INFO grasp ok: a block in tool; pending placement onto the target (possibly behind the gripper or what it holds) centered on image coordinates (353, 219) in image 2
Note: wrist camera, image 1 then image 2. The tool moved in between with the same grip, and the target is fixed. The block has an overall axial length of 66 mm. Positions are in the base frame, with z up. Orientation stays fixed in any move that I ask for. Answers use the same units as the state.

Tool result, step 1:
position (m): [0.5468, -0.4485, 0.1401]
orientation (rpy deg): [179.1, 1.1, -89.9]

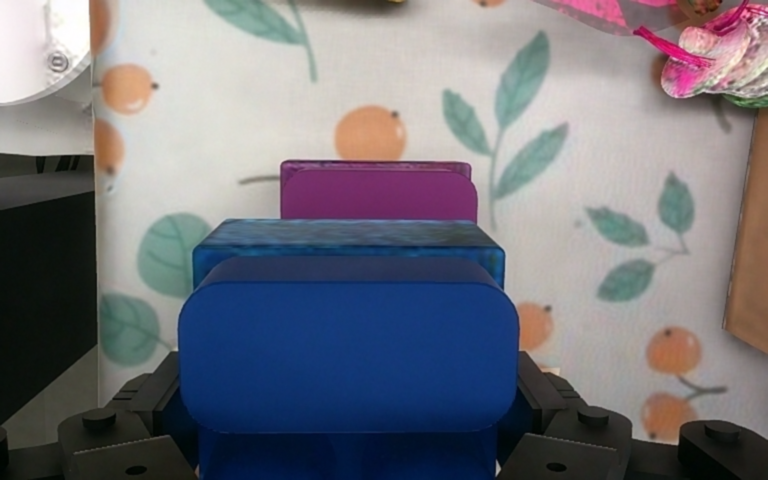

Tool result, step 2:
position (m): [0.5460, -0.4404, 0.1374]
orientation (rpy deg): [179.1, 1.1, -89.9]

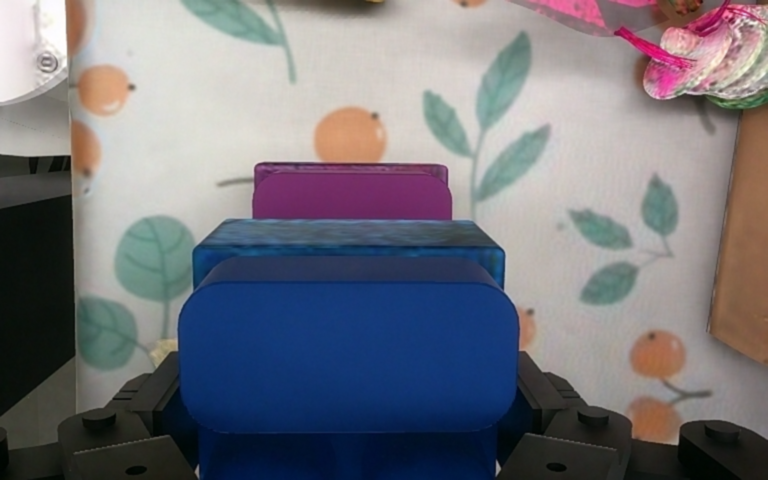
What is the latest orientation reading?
[179.1, 1.1, -89.9]

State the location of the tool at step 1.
[0.5468, -0.4485, 0.1401]
